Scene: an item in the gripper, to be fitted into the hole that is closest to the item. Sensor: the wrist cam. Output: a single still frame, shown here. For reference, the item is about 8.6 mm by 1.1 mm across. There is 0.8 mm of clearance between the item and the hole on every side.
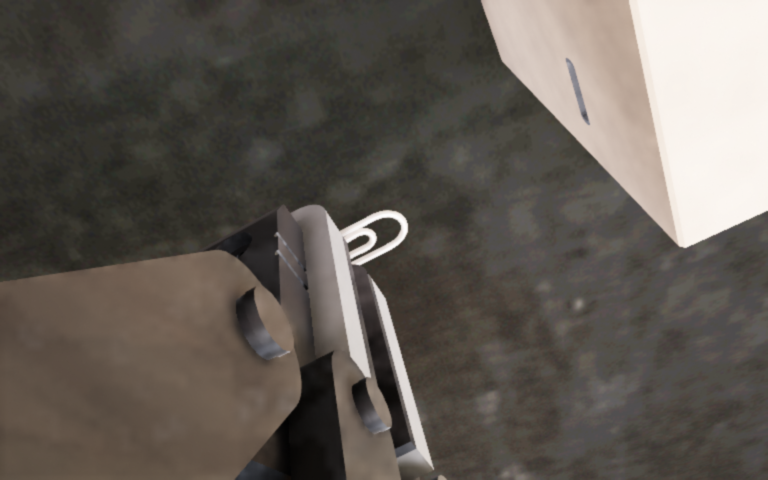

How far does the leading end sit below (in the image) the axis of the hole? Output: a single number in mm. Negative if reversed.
6
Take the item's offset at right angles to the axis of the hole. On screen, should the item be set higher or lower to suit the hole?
higher
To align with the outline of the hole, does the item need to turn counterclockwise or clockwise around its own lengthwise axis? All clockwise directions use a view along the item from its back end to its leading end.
counterclockwise
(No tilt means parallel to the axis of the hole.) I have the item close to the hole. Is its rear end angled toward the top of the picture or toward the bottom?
Bottom
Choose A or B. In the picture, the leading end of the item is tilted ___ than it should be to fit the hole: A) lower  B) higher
B
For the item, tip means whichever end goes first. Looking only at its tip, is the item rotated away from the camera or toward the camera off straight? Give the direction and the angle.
Away from the camera, 2°
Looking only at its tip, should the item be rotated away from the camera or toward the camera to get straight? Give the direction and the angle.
Toward the camera, 2°
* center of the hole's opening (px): x=577, y=92
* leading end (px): x=406, y=219
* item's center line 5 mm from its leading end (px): x=378, y=234
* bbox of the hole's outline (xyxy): [566, 60, 589, 123]
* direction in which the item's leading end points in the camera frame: [0.89, -0.46, -0.07]
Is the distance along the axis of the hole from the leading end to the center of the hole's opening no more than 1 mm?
no
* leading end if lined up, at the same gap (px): x=389, y=185
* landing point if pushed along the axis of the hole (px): x=595, y=128
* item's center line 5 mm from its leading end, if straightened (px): x=377, y=233
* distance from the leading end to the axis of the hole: 6 mm
